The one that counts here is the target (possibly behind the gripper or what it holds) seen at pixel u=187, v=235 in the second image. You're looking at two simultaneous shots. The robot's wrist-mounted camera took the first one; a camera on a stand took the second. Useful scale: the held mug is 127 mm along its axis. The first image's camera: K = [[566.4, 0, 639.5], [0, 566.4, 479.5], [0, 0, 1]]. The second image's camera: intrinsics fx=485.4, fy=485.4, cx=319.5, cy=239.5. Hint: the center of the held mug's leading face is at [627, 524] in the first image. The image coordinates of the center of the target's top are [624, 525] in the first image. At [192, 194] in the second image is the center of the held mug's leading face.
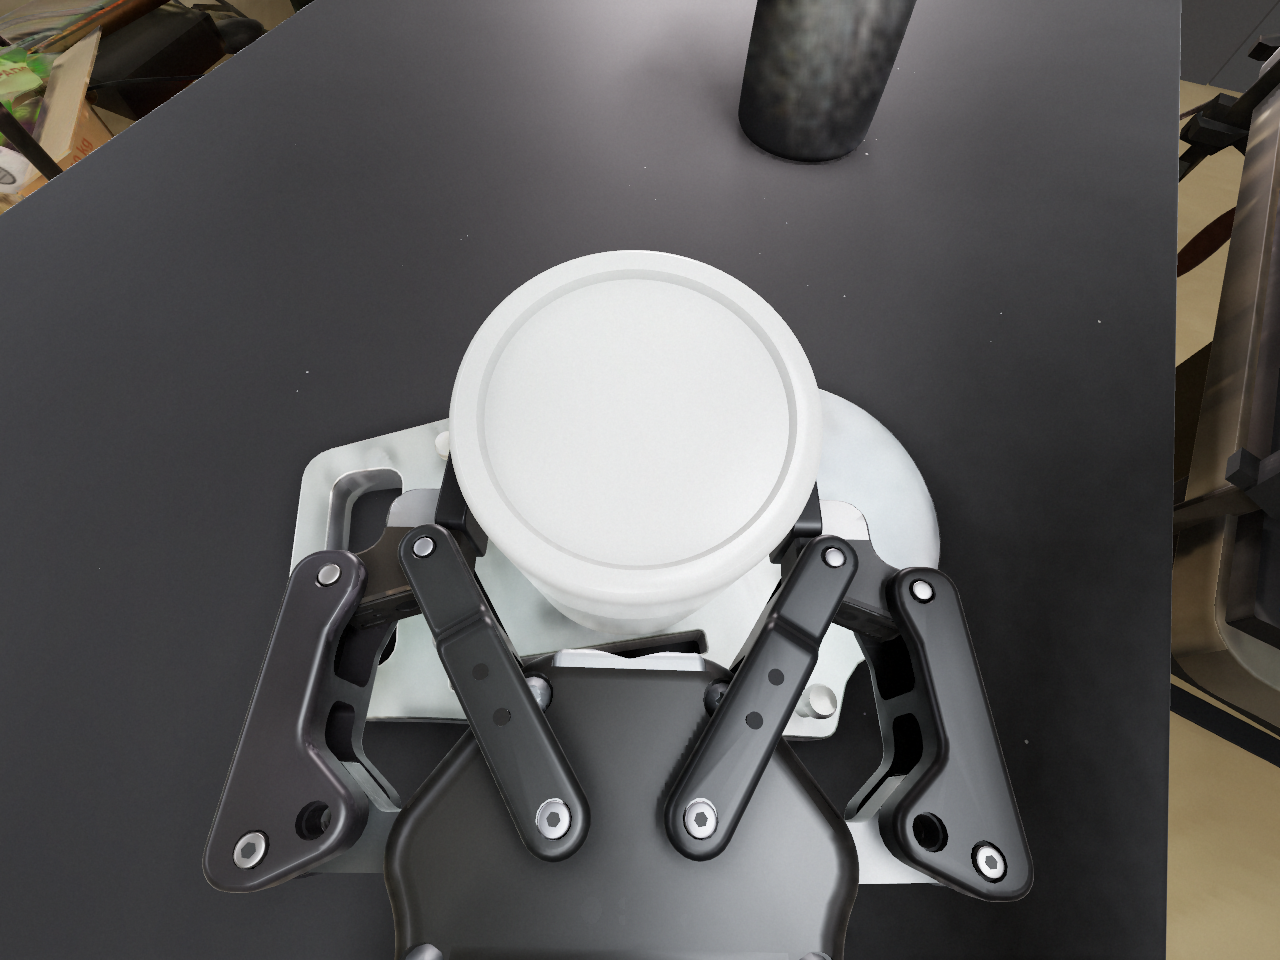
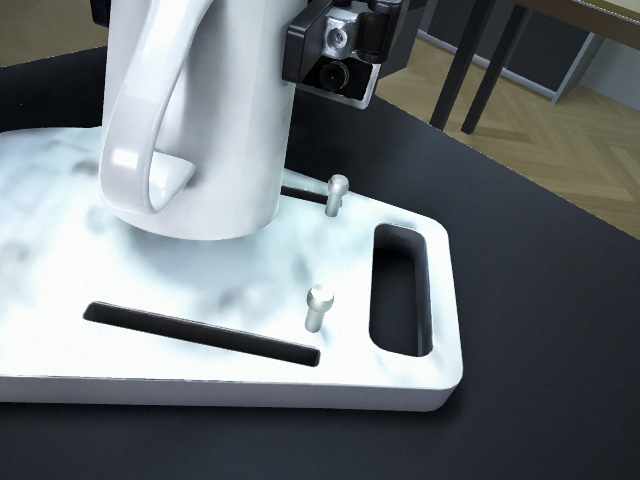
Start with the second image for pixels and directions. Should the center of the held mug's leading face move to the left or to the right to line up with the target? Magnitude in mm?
Left, 2.3 mm
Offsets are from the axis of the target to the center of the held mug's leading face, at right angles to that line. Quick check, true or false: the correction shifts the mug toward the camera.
True
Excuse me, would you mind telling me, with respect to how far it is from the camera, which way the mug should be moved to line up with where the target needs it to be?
Nearer the camera
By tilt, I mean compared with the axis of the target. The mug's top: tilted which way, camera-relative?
Away from the camera.
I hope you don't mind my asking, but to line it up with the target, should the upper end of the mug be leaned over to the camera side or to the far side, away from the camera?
Camera side
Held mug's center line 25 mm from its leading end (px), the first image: [628, 512]
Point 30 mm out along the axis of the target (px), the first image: [624, 495]
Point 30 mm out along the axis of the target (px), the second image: [187, 189]
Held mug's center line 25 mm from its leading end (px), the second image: [197, 146]
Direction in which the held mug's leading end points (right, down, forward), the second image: [-0.23, 0.84, 0.50]
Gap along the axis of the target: 20.5 mm
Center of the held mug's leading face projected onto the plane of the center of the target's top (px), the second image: [192, 225]
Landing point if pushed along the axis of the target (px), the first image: [627, 543]
